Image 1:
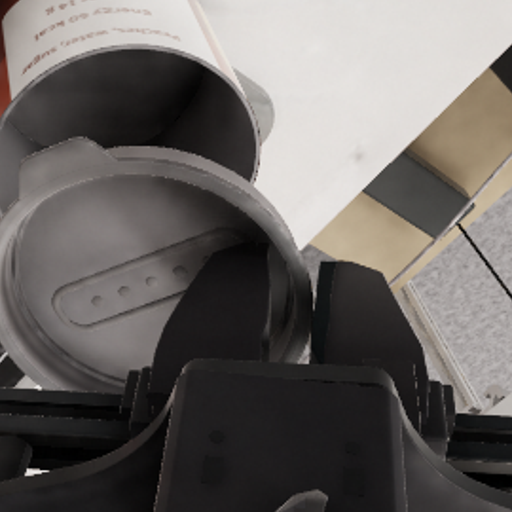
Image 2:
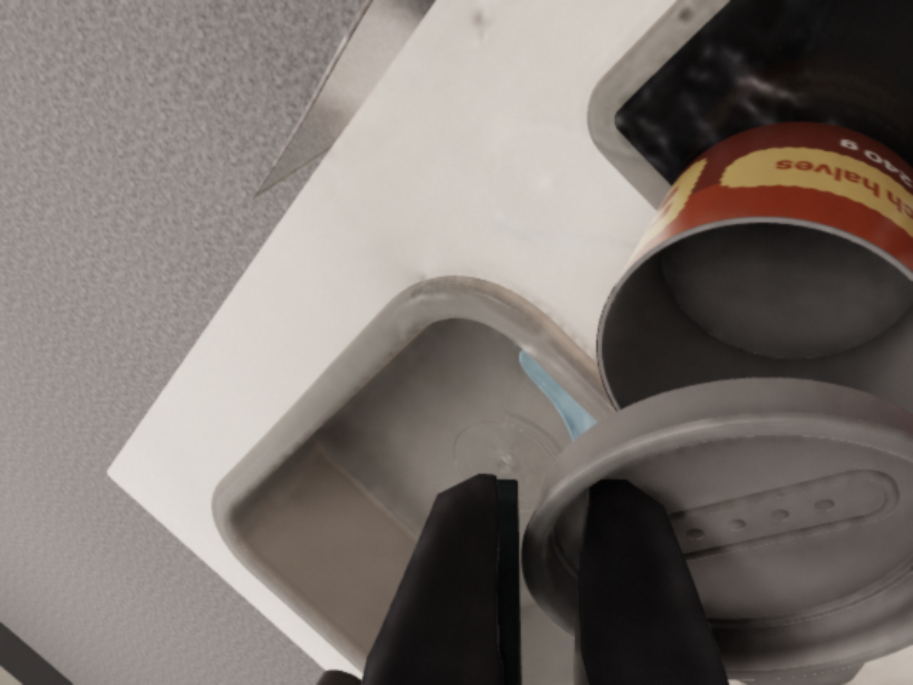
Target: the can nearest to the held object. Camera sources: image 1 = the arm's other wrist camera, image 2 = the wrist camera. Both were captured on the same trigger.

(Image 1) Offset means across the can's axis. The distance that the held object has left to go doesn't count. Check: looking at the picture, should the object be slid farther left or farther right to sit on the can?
Farther right
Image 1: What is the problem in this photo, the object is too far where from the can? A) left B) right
A
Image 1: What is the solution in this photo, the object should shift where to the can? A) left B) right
B
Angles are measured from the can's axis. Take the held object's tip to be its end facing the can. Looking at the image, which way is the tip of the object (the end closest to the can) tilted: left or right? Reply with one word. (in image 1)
right
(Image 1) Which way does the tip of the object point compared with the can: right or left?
Right
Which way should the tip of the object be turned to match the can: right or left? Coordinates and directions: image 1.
Left
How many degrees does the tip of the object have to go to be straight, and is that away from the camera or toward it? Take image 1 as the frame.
10°, toward the camera
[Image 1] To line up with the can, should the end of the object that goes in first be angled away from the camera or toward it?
toward
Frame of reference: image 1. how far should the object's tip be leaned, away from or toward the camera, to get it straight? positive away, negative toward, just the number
-10°
